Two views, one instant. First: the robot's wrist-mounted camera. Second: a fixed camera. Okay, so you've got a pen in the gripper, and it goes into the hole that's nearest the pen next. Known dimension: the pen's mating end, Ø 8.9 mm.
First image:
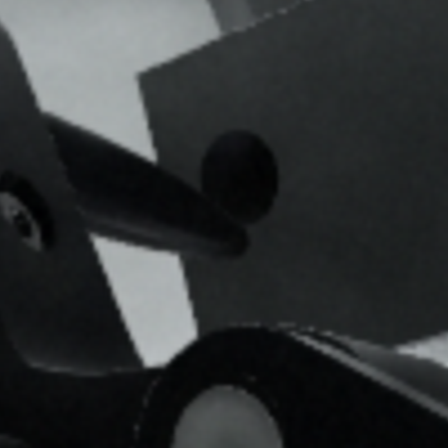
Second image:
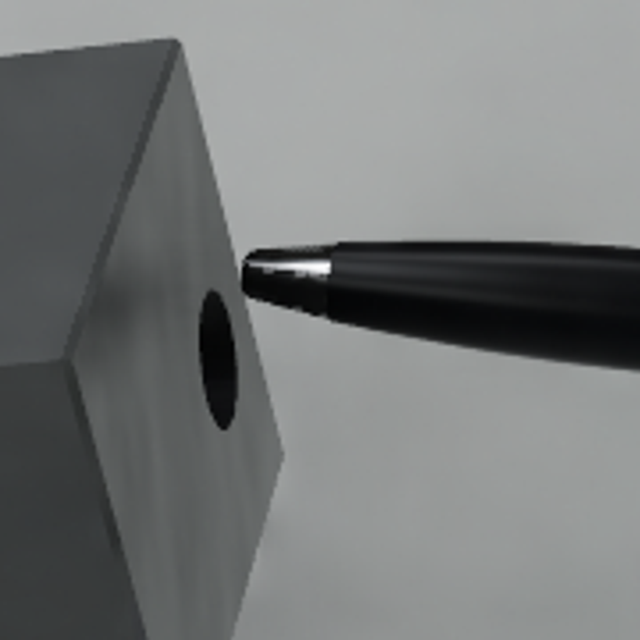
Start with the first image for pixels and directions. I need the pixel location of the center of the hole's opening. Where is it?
(238, 177)
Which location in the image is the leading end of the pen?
(237, 241)
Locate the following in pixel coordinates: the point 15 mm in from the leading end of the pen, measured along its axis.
(164, 212)
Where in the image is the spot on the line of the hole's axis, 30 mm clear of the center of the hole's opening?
(74, 164)
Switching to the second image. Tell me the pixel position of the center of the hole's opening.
(218, 359)
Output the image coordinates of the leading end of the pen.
(244, 273)
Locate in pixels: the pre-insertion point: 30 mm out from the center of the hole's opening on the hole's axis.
(621, 323)
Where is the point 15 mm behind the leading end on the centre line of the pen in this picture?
(446, 292)
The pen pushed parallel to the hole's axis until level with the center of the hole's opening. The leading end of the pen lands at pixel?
(198, 277)
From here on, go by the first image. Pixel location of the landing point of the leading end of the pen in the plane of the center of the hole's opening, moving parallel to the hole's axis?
(254, 242)
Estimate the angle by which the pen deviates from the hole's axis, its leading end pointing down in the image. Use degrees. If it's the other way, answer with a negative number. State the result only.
10
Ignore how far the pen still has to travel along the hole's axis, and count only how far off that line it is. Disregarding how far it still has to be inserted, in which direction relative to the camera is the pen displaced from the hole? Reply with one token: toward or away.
toward
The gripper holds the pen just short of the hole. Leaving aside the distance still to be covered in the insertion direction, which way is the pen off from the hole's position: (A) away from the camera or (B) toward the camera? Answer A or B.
B
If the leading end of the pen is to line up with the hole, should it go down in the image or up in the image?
up
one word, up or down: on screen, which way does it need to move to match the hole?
up
